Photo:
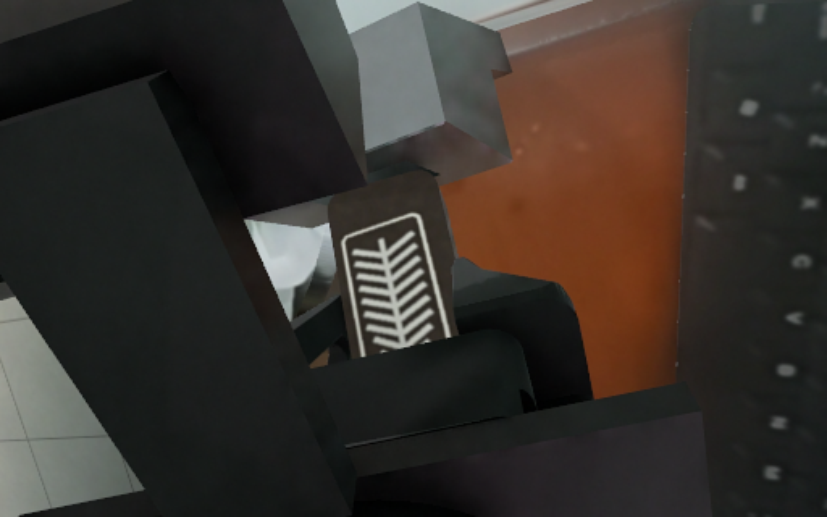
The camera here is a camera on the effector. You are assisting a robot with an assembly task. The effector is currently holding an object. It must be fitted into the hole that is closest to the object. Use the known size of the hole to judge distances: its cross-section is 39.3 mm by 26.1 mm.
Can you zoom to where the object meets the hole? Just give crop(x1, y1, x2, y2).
crop(170, 40, 470, 340)
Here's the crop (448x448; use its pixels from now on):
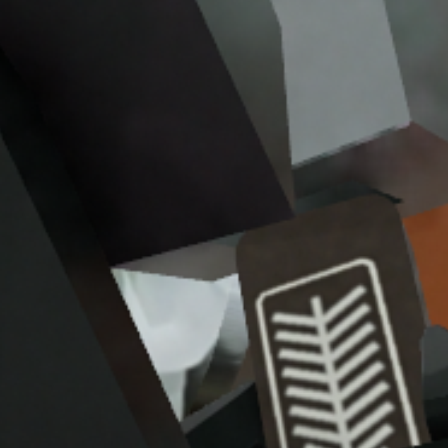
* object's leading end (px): (322, 228)
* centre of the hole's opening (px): (299, 219)
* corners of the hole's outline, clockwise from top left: (190, 238), (351, 179), (405, 201), (256, 251)
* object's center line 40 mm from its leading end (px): (361, 408)
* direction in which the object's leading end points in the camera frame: [-0.21, -0.94, 0.27]
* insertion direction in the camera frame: [-0.21, -0.97, 0.14]
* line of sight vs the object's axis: 68.3°
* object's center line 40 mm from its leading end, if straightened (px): (360, 411)
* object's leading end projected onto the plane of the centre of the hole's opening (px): (319, 215)
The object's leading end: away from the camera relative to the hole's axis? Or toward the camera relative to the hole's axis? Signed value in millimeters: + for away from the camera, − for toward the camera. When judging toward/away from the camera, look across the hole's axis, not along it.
0
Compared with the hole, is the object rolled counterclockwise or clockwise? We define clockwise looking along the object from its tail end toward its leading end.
clockwise
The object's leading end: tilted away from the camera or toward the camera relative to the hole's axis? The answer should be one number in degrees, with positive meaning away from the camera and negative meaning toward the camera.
+7.3
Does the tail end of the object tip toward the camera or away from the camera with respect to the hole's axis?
toward
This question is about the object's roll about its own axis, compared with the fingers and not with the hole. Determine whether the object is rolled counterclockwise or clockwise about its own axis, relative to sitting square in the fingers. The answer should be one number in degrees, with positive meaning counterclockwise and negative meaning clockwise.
-1.4
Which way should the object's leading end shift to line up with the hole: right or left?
left
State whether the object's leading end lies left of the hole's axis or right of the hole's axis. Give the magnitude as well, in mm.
right, 4 mm
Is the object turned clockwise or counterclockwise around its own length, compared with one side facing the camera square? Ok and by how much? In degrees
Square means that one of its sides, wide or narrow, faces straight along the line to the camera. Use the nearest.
counterclockwise, 7.9°
